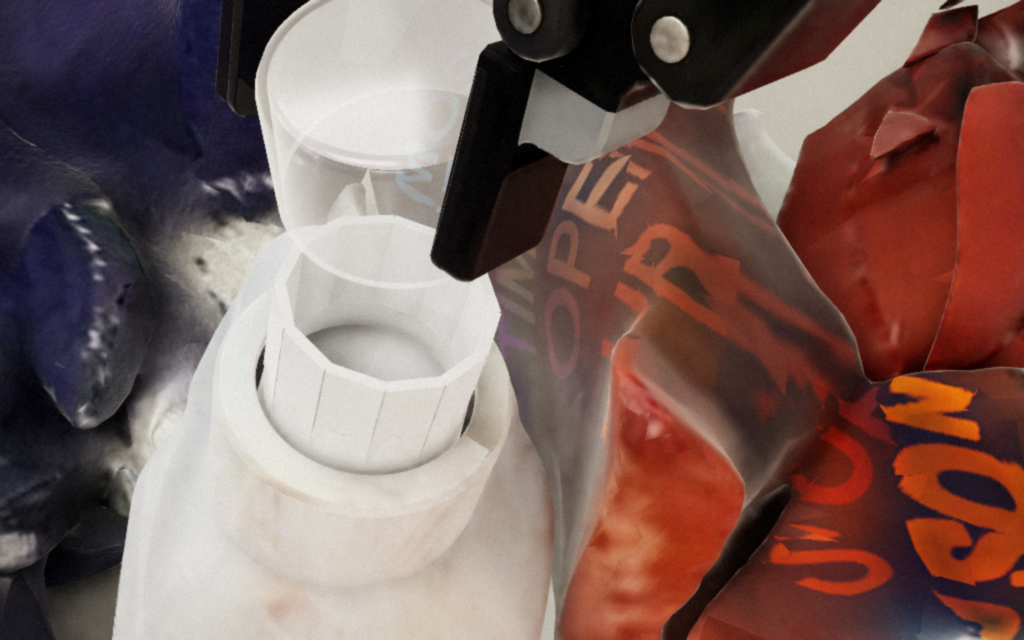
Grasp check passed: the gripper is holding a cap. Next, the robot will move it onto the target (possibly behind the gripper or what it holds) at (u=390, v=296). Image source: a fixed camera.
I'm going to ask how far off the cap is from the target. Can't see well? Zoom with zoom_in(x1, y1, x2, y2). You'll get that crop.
zoom_in(70, 0, 650, 580)
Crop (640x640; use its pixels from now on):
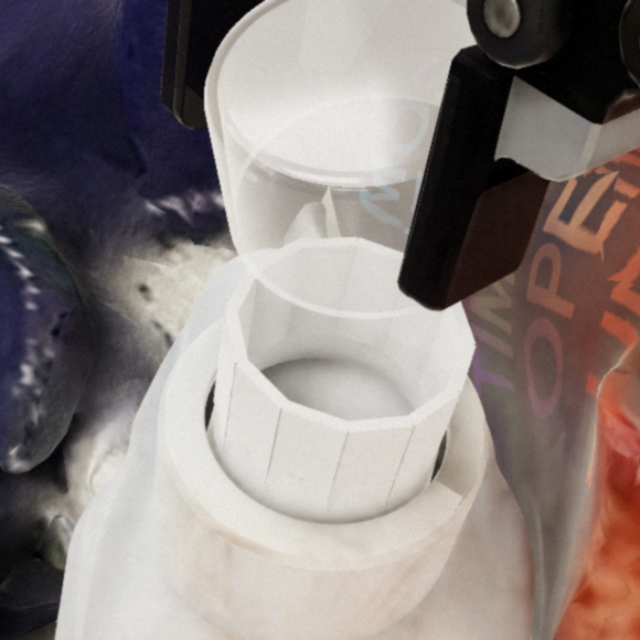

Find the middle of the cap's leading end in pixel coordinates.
(377, 198)

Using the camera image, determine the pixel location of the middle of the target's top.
(353, 327)

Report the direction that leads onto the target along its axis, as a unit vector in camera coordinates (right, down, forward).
[-0.26, 0.61, 0.75]

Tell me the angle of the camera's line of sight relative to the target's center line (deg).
40.3

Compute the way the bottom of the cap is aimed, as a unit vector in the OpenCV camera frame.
[-0.01, 0.55, 0.83]

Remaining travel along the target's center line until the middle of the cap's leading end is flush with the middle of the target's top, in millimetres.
16.4 mm

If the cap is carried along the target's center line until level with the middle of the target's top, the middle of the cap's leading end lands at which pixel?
(359, 269)

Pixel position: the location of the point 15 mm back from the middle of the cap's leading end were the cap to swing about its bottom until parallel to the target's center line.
(395, 125)

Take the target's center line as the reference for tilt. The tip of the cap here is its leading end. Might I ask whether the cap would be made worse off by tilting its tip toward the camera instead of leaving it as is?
No

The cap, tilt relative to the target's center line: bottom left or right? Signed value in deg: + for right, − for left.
13.6

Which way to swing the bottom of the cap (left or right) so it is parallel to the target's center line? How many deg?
13.6 degrees left

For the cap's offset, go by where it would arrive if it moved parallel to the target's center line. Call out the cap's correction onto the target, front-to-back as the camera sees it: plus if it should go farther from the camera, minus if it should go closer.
-12.5 mm
